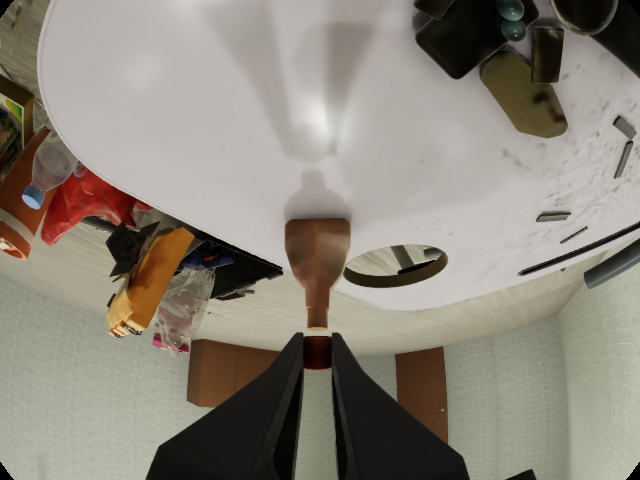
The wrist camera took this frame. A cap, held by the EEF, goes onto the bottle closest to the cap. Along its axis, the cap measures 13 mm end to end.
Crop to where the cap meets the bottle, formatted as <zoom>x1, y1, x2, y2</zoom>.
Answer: <zoom>270, 280, 370, 380</zoom>
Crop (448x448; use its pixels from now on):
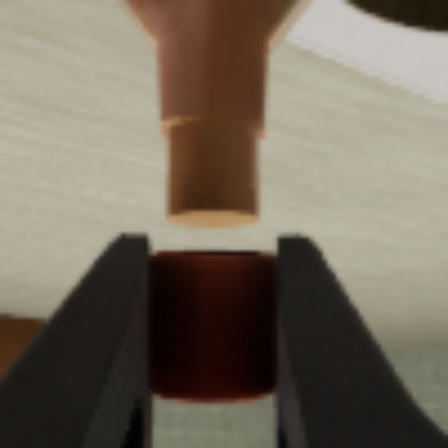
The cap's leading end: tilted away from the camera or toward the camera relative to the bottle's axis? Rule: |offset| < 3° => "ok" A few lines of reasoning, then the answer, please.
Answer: If it were straight, the cap would be seen about 81° from end-on
It's seen about 93° from end-on
Its back end leans 93 - 81 = 12° away from the camera, so its leading end points toward the camera
Answer: toward
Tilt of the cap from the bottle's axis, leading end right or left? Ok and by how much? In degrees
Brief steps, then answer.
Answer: Leading end at x=213, y=252
10 mm back along its center line: x=213, y=359
If it were straight, that would be at x=213, y=360
The difference has a component of 0.3 px left
At about 11.14 px/mm, that's 0.3 / 11.14 = 0.0 mm
Its back end leans asin(0.0 / 10) = 0° that way
Answer: 0°
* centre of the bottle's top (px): x=213, y=220
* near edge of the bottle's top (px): x=213, y=211
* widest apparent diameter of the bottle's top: 93 px
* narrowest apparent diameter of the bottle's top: 16 px
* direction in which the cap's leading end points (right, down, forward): [0.00, -0.95, 0.31]
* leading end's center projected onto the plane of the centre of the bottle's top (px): x=213, y=201
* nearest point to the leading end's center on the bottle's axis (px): x=213, y=267
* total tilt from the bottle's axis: 12°
